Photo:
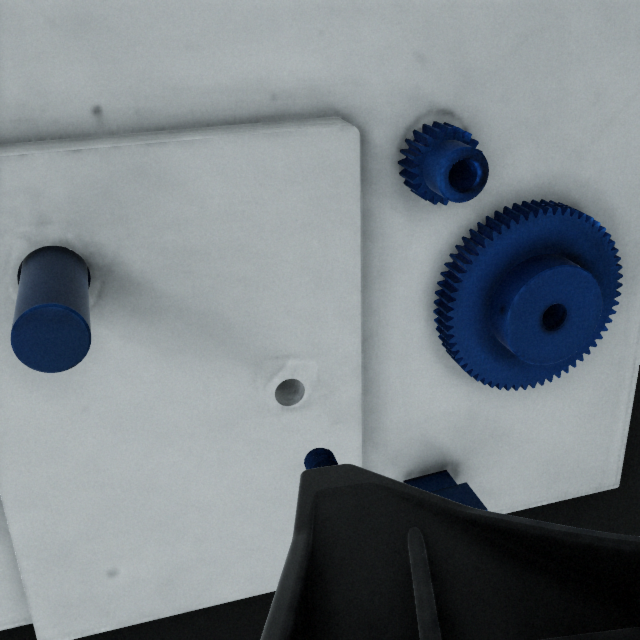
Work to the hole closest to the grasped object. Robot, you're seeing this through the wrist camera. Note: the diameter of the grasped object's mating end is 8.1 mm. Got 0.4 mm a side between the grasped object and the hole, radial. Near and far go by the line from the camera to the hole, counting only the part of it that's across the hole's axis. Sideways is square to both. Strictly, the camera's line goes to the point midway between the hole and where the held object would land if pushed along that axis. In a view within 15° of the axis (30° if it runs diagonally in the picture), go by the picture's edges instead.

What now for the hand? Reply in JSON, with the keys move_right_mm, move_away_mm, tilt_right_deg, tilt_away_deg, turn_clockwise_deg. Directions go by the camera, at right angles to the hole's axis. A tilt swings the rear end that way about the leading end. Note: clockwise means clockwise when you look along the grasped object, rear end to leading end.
{"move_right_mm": 1.4, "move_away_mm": -2.7, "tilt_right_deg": 2, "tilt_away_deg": 9, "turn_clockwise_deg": 0}
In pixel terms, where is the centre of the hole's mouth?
[290, 392]
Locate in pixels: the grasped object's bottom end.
[319, 460]
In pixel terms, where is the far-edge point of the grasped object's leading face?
[325, 473]
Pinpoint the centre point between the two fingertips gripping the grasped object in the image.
[334, 492]
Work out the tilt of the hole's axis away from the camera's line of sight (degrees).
33 deg
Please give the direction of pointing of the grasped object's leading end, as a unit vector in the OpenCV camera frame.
[-0.20, -0.29, 0.94]
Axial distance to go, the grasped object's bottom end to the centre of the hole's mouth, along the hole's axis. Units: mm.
31 mm
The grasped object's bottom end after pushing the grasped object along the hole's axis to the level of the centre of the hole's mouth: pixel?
[289, 401]
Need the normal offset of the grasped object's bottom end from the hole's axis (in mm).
3 mm
